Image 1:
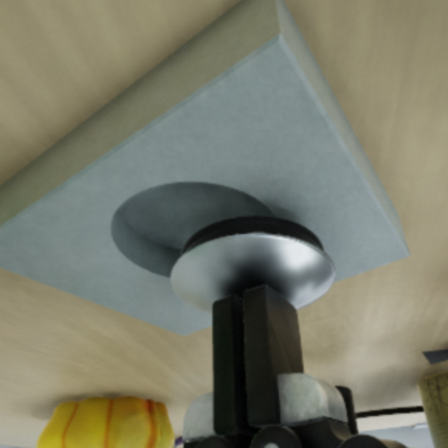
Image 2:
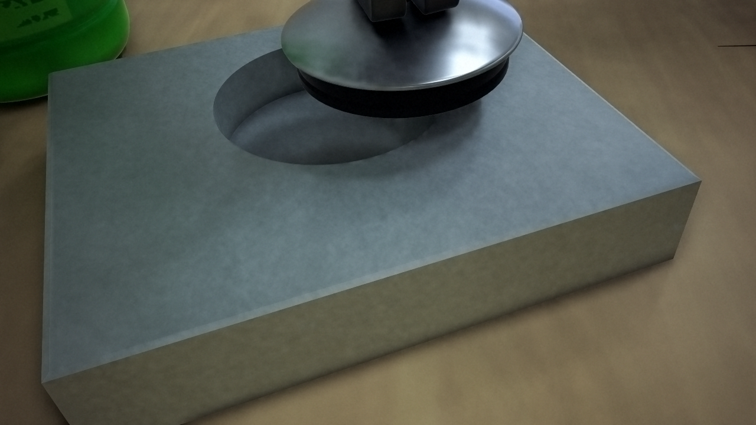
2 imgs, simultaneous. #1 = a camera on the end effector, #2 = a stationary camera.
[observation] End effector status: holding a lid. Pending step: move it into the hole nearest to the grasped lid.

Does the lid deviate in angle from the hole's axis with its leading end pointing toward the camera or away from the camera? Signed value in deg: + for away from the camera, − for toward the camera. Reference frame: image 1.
0.6
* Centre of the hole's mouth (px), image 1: (199, 240)
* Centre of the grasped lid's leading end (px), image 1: (253, 261)
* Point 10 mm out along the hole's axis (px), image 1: (199, 266)
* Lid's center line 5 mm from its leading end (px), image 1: (254, 274)
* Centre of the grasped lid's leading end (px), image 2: (402, 61)
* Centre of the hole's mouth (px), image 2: (330, 93)
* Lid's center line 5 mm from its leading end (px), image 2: (401, 40)
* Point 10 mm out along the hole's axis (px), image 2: (325, 54)
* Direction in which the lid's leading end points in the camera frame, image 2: [0.06, 0.75, 0.66]
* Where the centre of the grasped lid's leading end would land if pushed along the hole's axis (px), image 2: (403, 99)
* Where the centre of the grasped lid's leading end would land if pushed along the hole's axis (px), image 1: (251, 237)
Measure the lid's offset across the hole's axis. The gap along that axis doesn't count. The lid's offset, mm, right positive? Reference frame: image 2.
16.8 mm
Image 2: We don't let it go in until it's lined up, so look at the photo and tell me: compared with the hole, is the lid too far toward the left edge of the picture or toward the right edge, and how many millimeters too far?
Toward the right edge, 16.8 mm
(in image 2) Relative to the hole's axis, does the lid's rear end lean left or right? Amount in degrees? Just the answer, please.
Left, 0.8°
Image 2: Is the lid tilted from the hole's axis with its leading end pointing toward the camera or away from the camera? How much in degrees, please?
Toward, 0.9°
